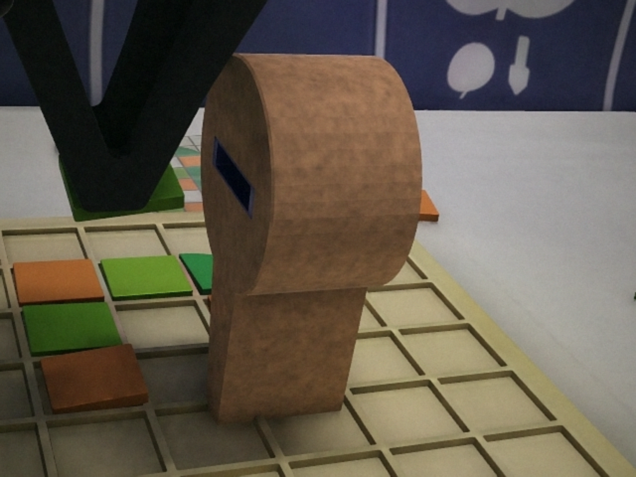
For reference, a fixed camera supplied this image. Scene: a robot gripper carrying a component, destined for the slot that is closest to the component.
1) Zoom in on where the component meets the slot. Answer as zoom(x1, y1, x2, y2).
zoom(50, 60, 350, 360)
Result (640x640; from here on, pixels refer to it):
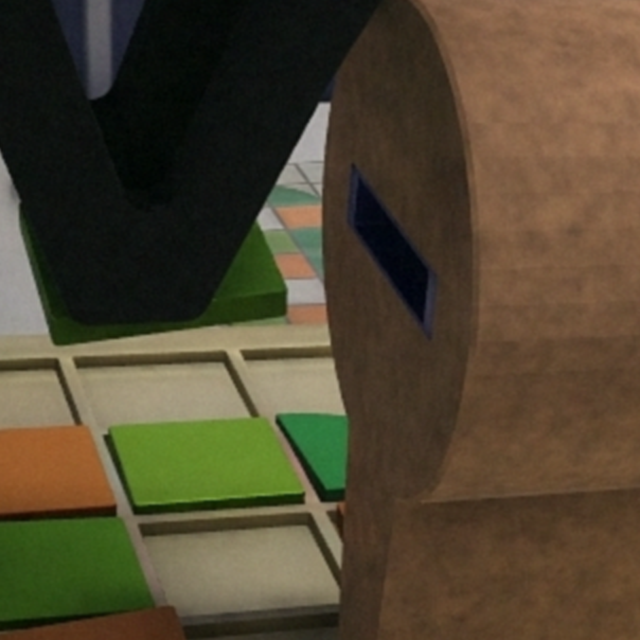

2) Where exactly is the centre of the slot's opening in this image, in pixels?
[389, 247]

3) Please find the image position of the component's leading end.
[262, 244]

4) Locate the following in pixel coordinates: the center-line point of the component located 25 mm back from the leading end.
[45, 268]

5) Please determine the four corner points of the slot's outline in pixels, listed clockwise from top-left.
[358, 175], [429, 271], [423, 325], [353, 225]

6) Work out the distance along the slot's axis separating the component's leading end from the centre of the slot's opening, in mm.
14.5 mm

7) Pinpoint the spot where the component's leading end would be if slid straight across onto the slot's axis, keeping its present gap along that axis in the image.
[269, 250]

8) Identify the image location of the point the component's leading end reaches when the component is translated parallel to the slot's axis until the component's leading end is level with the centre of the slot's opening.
[382, 241]

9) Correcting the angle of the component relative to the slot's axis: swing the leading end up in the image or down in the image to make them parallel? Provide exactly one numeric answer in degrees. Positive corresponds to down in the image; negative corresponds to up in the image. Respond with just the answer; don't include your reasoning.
+5

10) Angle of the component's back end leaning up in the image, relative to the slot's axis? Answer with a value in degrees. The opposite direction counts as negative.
-5

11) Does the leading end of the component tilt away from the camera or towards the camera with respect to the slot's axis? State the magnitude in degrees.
towards, 3°

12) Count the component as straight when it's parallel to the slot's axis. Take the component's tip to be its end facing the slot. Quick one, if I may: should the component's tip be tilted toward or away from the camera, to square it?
Away

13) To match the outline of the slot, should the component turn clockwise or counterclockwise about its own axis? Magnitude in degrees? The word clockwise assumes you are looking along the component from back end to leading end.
counterclockwise, 7°

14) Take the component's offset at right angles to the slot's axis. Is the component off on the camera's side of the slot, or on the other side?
the other side

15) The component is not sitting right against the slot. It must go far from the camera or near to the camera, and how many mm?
Near to the camera, by 2.8 mm.

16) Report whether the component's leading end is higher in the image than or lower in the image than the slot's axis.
higher

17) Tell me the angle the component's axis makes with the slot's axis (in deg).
6°
